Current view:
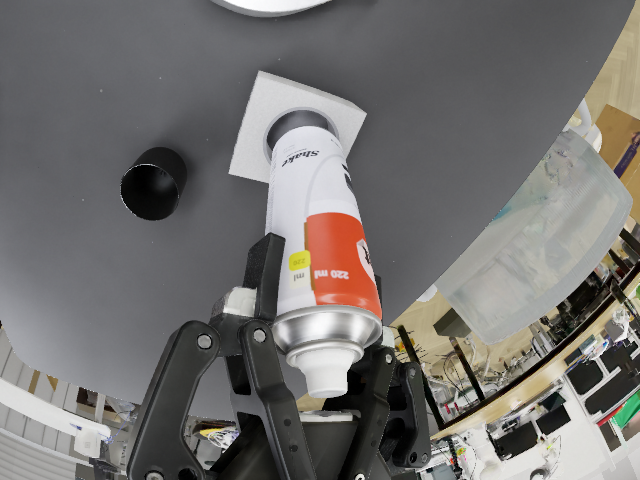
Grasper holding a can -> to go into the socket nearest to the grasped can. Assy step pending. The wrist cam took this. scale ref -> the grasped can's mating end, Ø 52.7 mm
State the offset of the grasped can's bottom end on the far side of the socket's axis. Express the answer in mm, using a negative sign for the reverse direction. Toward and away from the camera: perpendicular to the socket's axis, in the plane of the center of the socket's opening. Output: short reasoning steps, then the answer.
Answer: Leading end at [307, 155], socket at [301, 143]
Gap along the axis ≈ 7.1 mm
Pushed straight in, it lands at [306, 152]
Its miss has a component of 9.5 px further from the camera
Scale that way ≈ 1.2 px/mm
Offset = 9.5 / 1.2 = 7.9 mm
So: 7.9

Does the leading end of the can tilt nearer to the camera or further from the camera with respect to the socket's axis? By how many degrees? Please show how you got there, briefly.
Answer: If it were straight, the can would be seen about 24° from end-on
It's seen about 31° from end-on
Its rear end leans 31 - 24 = 7° further from the camera, so its leading end points nearer to the camera
So: 7° nearer

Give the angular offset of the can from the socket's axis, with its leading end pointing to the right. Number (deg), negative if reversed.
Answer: 8
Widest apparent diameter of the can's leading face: 69 px
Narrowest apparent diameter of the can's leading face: 58 px
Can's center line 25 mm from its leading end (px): [309, 174]
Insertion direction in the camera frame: [-0.18, -0.61, 0.77]
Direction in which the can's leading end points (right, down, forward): [-0.08, -0.74, 0.67]
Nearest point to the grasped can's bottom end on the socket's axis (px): [302, 147]
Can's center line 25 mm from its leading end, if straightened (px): [312, 169]
